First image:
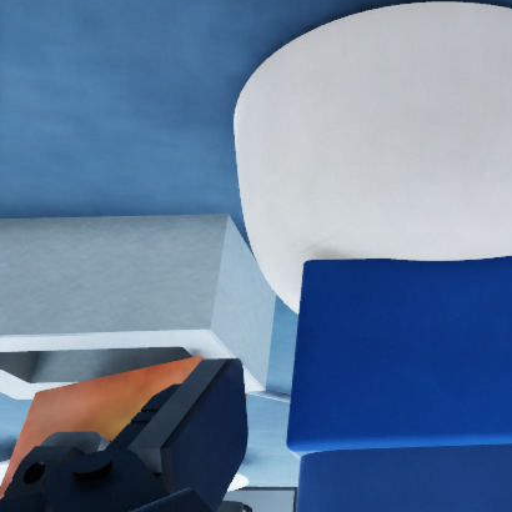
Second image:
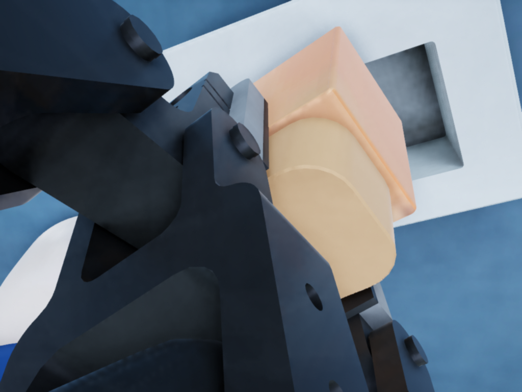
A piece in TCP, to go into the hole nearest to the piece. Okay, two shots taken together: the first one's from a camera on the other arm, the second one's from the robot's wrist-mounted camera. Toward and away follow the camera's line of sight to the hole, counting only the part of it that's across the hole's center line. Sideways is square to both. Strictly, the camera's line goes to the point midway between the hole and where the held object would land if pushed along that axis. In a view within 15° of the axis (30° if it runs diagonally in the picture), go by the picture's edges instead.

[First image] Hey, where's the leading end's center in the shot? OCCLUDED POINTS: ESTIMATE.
[144, 394]

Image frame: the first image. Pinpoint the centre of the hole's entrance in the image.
[101, 365]

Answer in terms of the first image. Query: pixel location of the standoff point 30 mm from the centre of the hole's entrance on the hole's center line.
[79, 457]

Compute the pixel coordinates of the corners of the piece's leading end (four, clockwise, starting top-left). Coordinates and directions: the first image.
[34, 392], [201, 355], [248, 395], [94, 428]

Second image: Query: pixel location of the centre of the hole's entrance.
[329, 141]

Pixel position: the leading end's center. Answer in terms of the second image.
[272, 136]

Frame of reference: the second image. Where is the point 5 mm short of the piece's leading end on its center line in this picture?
[270, 145]

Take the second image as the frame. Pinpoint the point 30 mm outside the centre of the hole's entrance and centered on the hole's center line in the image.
[320, 175]

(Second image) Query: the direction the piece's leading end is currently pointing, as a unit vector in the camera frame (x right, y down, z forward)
[0.15, -0.56, 0.82]

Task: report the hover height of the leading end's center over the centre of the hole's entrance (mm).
8.1 mm

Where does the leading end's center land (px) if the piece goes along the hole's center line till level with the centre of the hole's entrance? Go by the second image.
[277, 129]

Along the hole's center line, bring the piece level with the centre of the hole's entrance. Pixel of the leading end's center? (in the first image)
[149, 371]

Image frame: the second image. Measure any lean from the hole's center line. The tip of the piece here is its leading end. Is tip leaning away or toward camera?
toward

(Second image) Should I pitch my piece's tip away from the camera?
Yes.

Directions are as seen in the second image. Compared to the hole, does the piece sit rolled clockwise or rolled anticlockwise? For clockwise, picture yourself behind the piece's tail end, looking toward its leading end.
Anticlockwise

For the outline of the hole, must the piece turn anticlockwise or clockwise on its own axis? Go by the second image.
Clockwise

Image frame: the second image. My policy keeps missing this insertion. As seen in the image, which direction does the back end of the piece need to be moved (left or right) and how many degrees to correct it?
Left, 7 degrees

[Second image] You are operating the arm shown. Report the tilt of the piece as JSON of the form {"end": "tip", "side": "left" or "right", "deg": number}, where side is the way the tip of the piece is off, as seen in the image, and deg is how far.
{"end": "tip", "side": "left", "deg": 7}
